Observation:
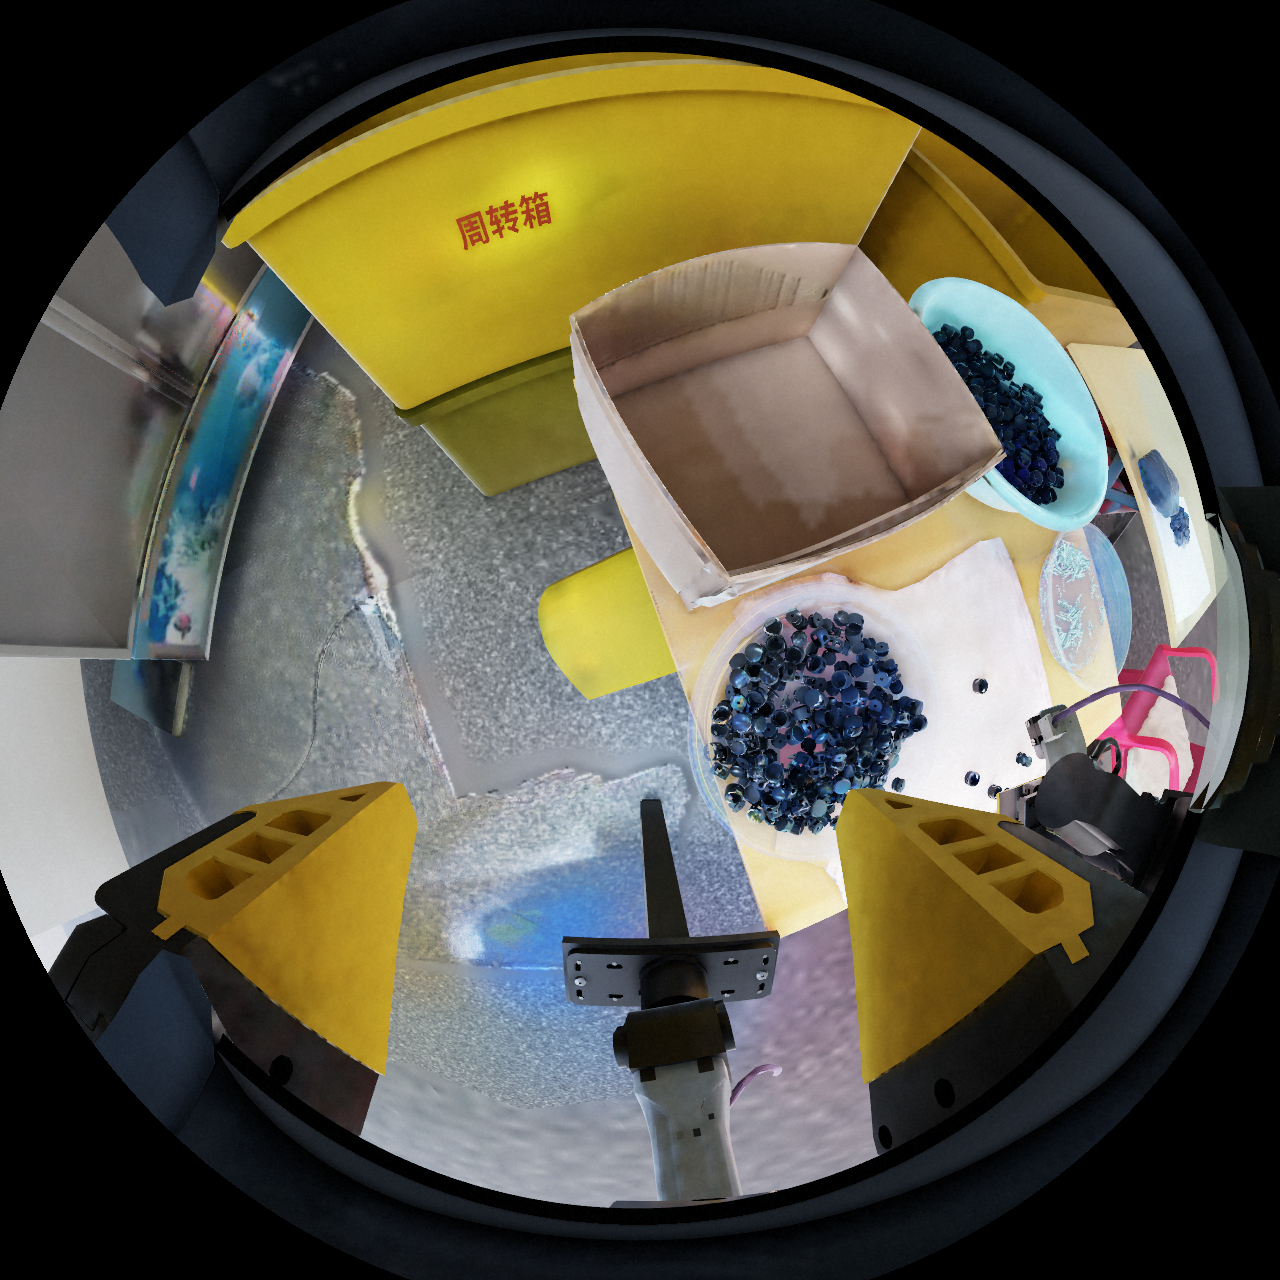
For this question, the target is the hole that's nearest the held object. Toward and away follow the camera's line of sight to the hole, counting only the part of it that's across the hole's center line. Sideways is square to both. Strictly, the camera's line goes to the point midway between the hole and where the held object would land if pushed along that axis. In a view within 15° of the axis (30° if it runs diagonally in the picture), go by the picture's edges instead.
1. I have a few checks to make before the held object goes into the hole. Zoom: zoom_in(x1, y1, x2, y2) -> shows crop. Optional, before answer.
zoom_in(940, 740, 1040, 840)
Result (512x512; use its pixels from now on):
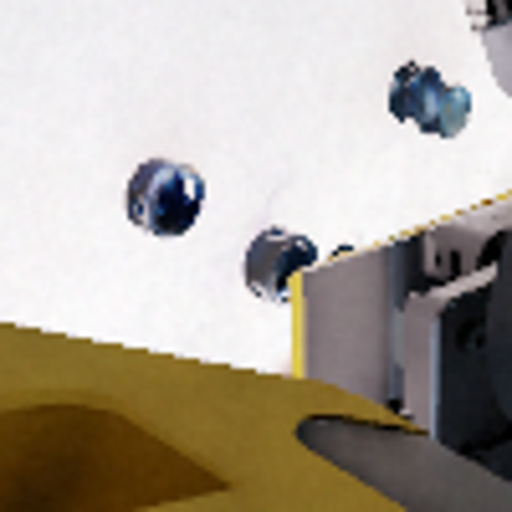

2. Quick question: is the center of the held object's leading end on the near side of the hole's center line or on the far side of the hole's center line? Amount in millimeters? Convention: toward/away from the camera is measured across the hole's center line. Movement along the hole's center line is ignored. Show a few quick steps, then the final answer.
Leading end at (339, 273), hole at (295, 271)
Gap along the axis ≈ 15.3 mm
Pushed straight in, it lands at (294, 257)
Its miss has a component of 5.5 px to the near side
Scale that way ≈ 2.81 px/mm
Offset = 5.5 / 2.81 = 2.0 mm
=> 2.0 mm to the near side
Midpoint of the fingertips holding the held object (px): (342, 276)
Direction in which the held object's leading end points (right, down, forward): [0.11, 0.02, 0.99]
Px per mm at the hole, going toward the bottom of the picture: 4.7
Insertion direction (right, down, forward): [-0.02, 0.04, 1.00]
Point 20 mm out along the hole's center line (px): (354, 292)
